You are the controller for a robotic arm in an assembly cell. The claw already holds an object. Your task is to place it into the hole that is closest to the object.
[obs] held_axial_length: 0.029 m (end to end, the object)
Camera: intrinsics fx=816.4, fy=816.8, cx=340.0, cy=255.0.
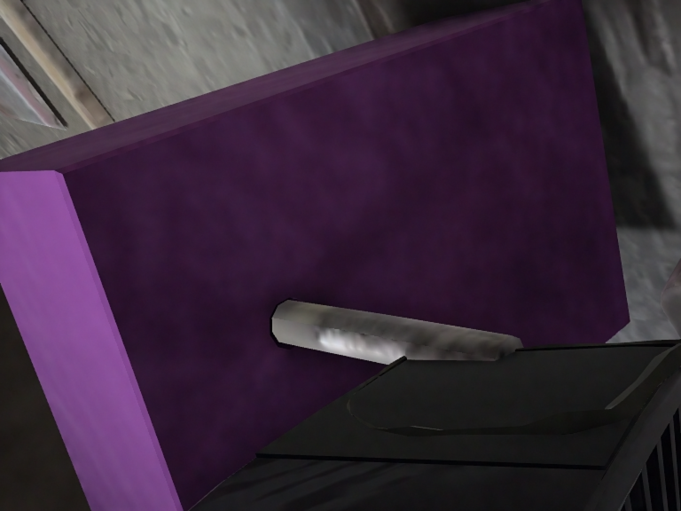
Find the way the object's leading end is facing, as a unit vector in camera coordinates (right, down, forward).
[-0.70, -0.07, 0.71]

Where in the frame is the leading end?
x=288, y=321

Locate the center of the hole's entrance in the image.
x=290, y=323

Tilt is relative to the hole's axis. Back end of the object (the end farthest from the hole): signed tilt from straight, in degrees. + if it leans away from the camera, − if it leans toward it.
3°

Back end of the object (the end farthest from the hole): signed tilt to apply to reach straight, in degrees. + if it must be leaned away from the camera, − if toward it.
-3°

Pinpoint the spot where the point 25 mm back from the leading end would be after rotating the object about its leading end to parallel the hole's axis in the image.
x=463, y=357

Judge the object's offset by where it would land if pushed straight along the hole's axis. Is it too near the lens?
Yes

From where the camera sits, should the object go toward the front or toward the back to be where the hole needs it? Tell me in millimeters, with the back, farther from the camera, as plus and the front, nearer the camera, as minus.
+0.7 mm

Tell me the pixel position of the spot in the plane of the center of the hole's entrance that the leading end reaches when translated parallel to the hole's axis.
x=285, y=321

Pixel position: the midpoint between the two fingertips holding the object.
x=530, y=347
